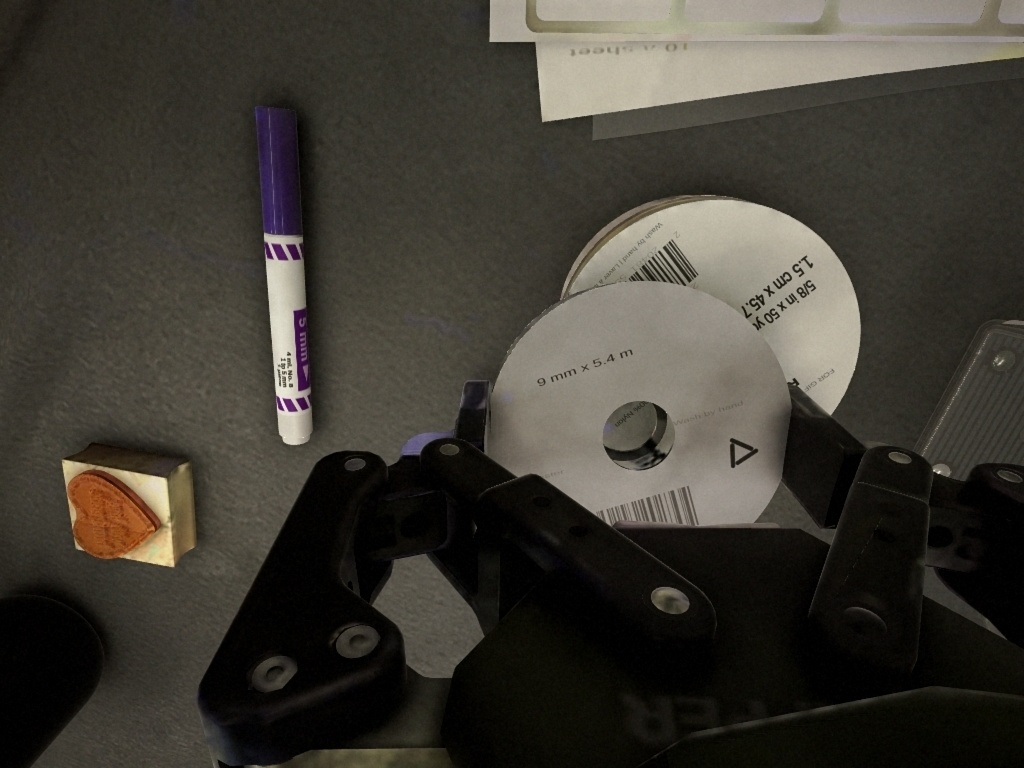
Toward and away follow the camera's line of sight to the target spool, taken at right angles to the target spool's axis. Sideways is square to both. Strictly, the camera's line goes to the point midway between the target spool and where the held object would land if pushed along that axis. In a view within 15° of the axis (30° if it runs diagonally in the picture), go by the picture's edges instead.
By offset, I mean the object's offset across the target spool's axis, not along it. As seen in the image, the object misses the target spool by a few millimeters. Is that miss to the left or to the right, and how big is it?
To the left, 30.3 mm
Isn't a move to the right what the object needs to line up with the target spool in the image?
Yes
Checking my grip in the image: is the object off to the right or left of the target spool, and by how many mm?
Left, 30.3 mm
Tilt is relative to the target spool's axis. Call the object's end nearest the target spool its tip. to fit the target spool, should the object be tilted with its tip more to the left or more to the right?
right
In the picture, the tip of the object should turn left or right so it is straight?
right
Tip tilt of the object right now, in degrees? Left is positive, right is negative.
+9°
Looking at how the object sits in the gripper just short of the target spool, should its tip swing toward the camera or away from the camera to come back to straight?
Its tip should swing 6° toward the camera.
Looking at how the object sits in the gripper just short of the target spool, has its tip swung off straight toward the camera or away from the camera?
Its tip has swung 6° away from the camera.
